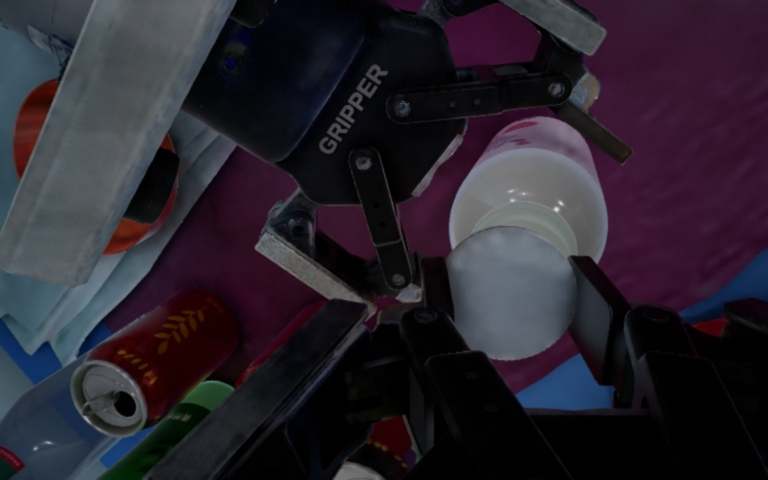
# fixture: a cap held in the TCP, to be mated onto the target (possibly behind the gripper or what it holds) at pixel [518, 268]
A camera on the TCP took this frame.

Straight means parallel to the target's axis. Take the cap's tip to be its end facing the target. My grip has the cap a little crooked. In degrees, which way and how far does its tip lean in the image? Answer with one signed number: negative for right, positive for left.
11°

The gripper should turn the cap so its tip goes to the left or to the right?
So the tip goes to the right.

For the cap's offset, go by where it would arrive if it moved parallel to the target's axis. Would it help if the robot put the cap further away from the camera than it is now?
Yes

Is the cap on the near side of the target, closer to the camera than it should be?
Yes

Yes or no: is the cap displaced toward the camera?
Yes

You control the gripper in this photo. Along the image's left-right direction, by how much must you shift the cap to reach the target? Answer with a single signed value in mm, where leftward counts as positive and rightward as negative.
-4 mm

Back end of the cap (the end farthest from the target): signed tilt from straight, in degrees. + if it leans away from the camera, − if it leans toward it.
-7°
